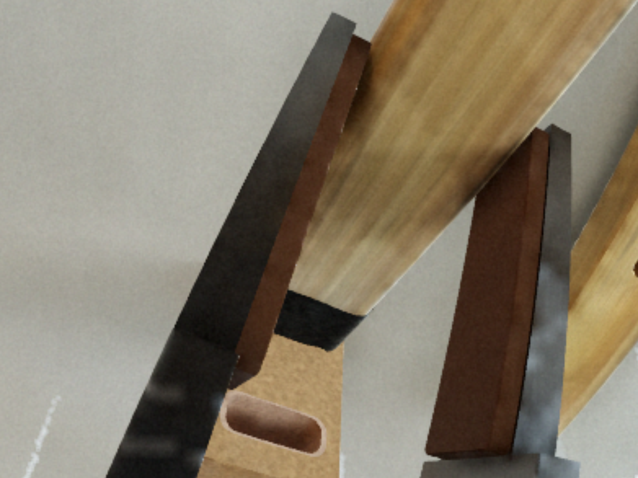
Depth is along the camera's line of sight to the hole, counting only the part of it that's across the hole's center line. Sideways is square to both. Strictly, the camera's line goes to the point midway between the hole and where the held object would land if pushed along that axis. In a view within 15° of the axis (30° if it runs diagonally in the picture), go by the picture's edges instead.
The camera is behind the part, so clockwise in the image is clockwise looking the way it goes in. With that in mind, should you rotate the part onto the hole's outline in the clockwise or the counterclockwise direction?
Rotate it in the counterclockwise direction.

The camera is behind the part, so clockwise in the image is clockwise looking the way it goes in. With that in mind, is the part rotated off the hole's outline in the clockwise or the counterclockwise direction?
It's rotated off in the clockwise direction.

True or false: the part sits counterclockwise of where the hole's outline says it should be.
False.

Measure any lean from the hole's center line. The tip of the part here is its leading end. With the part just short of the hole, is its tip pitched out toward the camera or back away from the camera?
Back away from the camera

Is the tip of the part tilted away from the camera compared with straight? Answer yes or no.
yes

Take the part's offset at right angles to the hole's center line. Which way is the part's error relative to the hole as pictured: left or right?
Left

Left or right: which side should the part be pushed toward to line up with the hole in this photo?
right

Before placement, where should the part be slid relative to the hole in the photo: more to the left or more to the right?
It should be slid more to the right.
